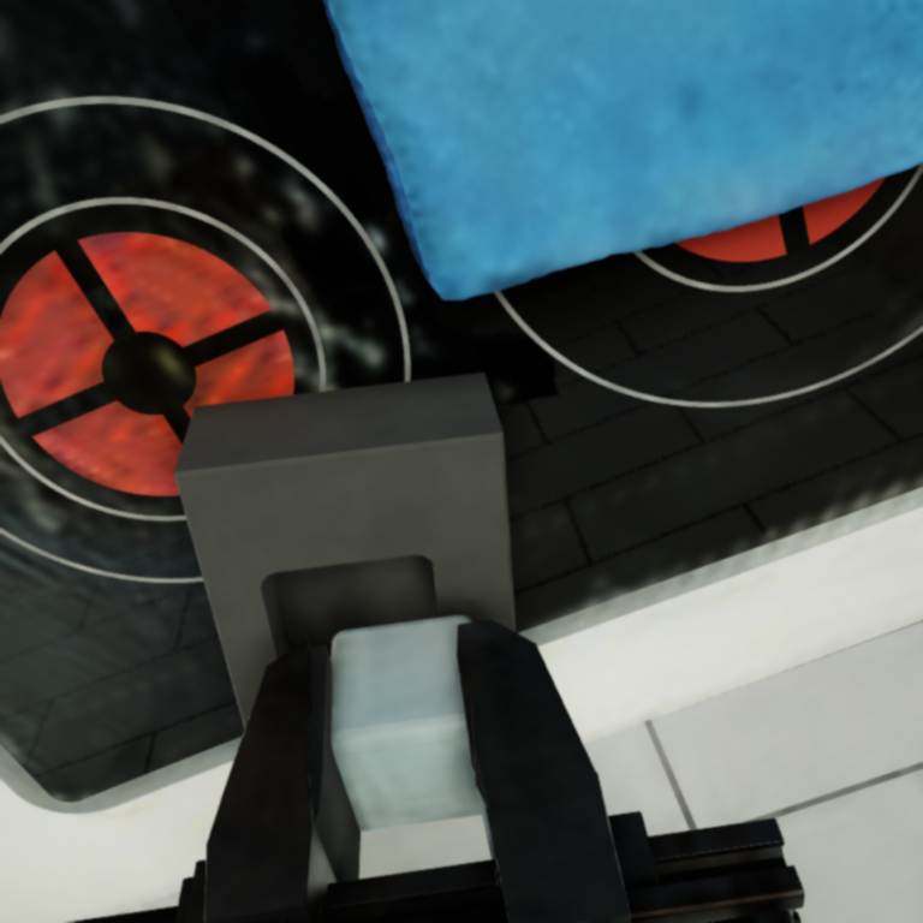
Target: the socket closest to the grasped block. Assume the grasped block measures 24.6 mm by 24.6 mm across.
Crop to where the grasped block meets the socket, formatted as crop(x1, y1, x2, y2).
crop(170, 400, 630, 860)
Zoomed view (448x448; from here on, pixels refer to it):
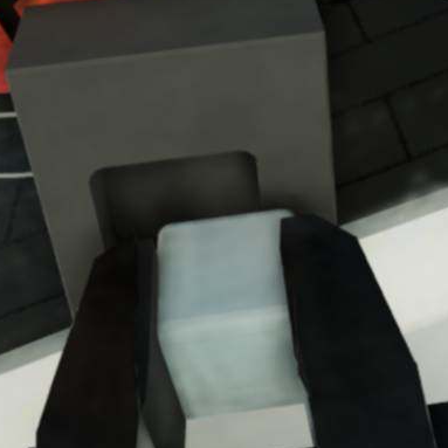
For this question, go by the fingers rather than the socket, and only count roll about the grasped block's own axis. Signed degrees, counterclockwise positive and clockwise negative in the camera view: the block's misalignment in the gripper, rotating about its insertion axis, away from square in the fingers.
-2°
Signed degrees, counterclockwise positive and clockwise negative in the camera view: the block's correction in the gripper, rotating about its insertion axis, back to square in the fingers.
2°
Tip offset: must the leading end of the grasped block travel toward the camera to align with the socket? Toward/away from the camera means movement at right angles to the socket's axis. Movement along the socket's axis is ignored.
yes
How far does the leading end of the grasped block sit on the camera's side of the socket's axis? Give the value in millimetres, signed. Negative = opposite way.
-5
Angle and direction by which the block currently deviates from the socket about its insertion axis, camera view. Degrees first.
2° counterclockwise
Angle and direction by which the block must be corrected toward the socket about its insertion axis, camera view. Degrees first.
2° clockwise
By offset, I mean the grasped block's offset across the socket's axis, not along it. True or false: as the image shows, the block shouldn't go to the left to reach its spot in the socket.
False
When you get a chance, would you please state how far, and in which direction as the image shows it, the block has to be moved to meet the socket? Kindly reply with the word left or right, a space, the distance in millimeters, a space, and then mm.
left 9 mm
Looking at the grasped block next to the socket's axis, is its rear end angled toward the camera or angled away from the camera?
away
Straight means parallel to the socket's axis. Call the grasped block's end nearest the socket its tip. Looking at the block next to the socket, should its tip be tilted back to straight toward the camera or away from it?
Its tip should be tilted back away from the camera.
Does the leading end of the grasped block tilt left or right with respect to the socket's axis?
right
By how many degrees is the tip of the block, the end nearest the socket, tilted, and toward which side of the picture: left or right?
2° to the right
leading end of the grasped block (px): (234, 257)
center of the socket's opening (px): (182, 224)
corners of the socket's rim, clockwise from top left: (85, 169), (255, 148), (270, 273), (115, 294)
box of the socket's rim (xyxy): [85, 148, 270, 294]
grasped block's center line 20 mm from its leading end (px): (238, 349)
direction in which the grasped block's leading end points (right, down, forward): [-0.08, -0.57, 0.82]
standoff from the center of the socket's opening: 4 mm
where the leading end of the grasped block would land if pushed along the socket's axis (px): (233, 241)
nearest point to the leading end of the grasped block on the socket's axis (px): (182, 240)
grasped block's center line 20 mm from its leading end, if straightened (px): (242, 341)
